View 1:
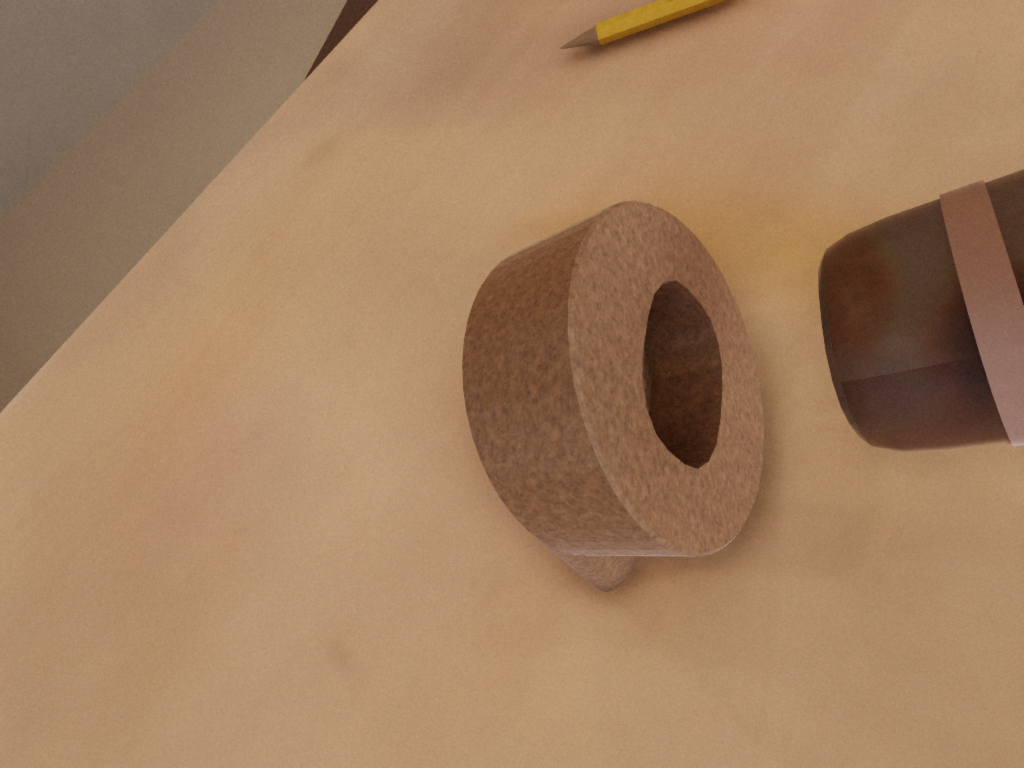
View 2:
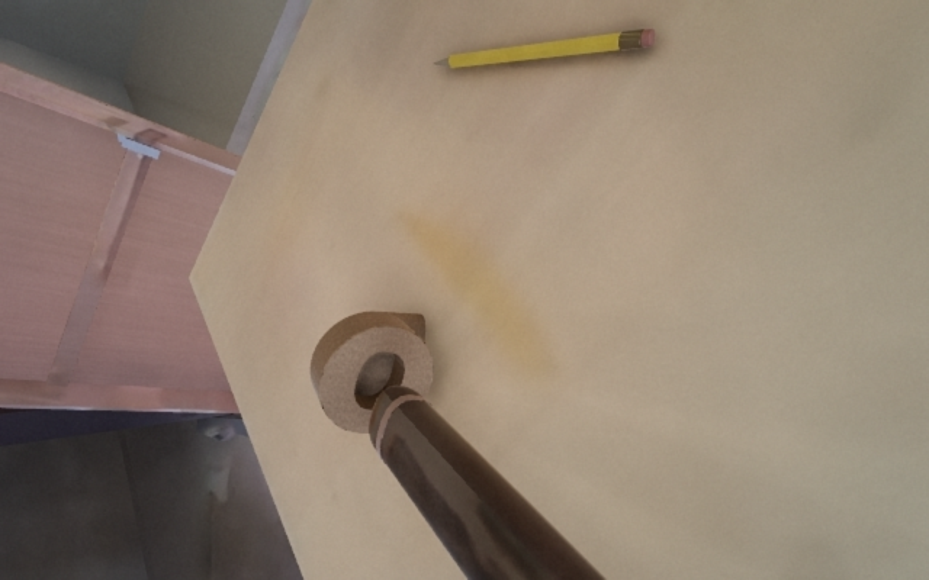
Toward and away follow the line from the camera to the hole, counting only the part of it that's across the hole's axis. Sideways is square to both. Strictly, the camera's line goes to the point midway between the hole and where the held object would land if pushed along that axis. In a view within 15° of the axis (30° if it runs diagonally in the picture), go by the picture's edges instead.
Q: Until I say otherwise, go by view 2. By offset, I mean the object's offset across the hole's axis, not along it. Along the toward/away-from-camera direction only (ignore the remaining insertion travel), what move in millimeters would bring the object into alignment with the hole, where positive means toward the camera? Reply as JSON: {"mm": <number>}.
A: {"mm": 0.7}

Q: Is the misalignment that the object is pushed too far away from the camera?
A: Yes

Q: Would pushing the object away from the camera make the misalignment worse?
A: Yes

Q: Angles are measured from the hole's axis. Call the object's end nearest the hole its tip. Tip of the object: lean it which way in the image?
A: Right

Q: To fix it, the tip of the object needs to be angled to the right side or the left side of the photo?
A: It needs to be angled to the right side.

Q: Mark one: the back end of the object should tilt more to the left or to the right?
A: left

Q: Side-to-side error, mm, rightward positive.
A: -4.4 mm

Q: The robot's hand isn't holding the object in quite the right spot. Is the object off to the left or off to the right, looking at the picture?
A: It's off to the left.

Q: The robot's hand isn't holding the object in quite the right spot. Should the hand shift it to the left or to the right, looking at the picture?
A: It should shift it to the right.
